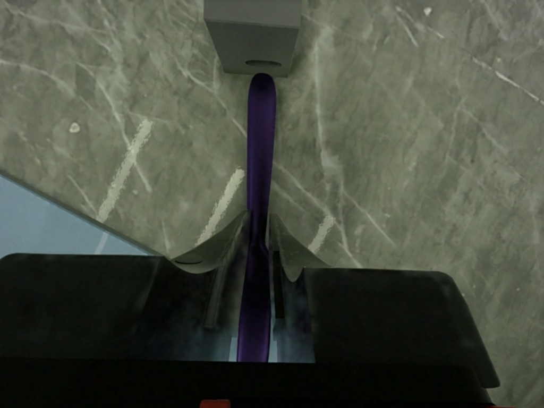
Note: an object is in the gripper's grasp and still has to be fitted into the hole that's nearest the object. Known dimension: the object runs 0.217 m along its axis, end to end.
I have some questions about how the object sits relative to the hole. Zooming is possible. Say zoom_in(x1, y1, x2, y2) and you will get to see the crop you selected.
zoom_in(210, 40, 370, 200)
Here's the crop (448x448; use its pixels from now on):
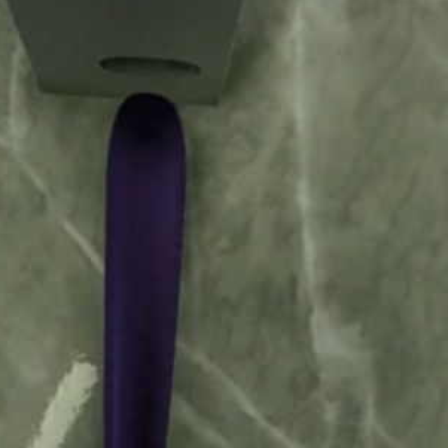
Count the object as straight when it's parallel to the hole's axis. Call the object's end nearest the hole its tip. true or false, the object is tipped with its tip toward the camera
false
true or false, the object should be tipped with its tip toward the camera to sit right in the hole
true
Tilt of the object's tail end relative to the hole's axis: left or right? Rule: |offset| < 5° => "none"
none
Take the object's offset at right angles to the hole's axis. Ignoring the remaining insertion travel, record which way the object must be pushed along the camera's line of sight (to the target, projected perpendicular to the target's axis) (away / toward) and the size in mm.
Away, 4.5 mm
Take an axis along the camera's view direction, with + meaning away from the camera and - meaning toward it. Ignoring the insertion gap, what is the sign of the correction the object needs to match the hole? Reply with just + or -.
+
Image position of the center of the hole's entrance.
(150, 67)
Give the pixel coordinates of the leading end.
(148, 95)
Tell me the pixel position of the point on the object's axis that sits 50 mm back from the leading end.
(138, 325)
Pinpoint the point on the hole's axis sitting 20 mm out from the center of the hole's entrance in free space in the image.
(145, 161)
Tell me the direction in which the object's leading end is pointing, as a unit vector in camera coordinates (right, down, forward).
[0.04, -1.00, 0.03]
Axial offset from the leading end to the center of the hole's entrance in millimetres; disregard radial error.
7.5 mm
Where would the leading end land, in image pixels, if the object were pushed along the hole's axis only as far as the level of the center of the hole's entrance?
(150, 58)
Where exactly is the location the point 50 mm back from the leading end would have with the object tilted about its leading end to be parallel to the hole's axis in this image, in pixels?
(136, 329)
